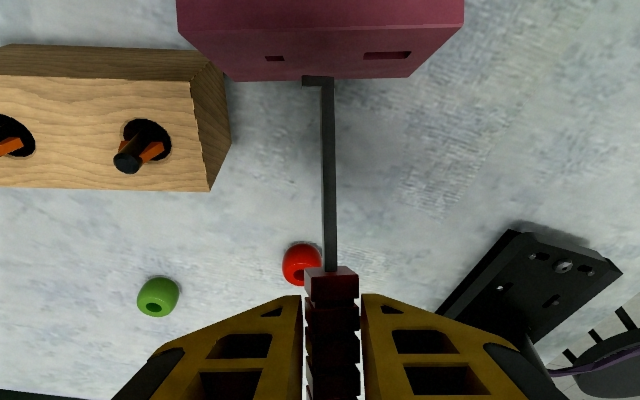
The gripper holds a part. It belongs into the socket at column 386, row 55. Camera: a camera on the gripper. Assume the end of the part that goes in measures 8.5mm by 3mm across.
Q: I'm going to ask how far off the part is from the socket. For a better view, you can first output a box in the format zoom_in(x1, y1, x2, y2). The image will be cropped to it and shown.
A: zoom_in(200, 0, 510, 310)
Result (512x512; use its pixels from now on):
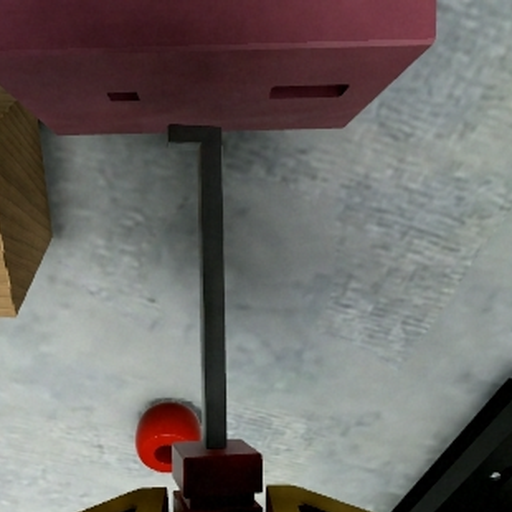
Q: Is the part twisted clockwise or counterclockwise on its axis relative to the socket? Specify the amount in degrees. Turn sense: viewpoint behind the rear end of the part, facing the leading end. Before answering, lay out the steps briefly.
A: Across its leading end, its midline runs from (166, 126) to (220, 129)
Matched to the socket, that would run from (166, 128) to (220, 127)
So it's rolled about 11° clockwise
Answer: clockwise, 11 degrees
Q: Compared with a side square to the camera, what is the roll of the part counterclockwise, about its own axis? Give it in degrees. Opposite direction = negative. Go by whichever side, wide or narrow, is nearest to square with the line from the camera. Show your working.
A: Across its leading end, its midline runs from (166, 126) to (220, 129)
Square to the camera, that would run from (166, 128) to (220, 127)
So it's rolled about 11° clockwise
Answer: -11
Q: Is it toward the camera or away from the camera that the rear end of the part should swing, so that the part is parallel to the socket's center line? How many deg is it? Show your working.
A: If it were straight, the part would be seen about 77° from end-on
It's seen about 70° from end-on
Its rear end leans 77 - 70 = 7° toward the camera, so its leading end points away from the camera
Answer: away, 7 degrees
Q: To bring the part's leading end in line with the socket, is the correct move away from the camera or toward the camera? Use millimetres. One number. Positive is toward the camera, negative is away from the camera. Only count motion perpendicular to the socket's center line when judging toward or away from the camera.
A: -6.4
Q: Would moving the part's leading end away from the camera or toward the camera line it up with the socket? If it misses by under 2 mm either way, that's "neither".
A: away
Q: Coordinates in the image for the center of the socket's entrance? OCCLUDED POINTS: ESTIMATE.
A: (307, 91)
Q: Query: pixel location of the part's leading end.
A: (193, 128)
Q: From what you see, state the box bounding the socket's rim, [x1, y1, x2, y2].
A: [267, 84, 351, 98]
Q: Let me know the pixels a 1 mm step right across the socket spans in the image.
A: 6.2
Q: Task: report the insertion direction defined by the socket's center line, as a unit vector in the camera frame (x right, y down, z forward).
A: [-0.02, -0.99, -0.12]
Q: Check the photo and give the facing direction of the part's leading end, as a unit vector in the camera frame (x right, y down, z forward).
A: [-0.02, -1.00, 0.00]
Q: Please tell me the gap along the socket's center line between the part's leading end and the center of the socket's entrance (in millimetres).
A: 6.3 mm
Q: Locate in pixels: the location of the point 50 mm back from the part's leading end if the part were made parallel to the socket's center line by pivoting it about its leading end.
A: (200, 438)
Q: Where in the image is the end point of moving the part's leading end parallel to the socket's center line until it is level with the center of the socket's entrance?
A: (192, 86)
